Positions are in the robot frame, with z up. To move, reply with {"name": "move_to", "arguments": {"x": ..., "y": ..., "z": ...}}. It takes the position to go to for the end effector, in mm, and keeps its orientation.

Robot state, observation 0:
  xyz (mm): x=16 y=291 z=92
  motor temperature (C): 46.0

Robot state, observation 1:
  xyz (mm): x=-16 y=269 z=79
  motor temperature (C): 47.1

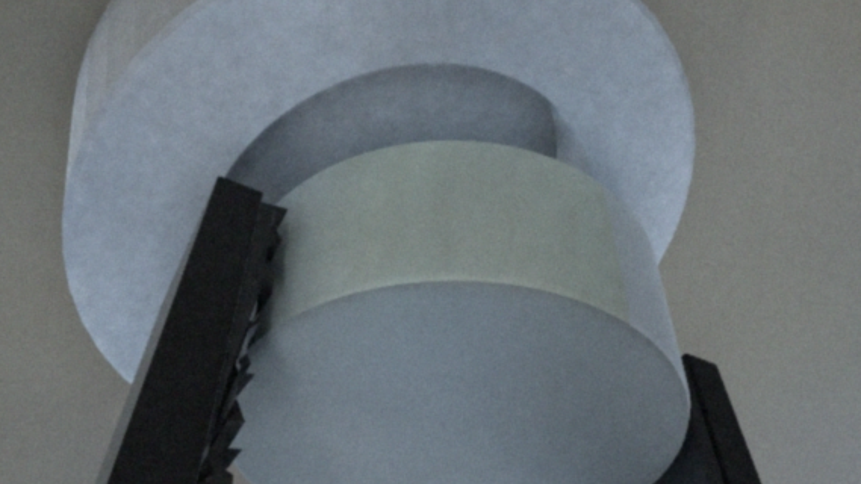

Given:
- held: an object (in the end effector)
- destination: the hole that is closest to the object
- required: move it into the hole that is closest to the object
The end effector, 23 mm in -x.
{"name": "move_to", "arguments": {"x": -39, "y": 269, "z": 79}}
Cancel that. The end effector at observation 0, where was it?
x=16 y=291 z=92
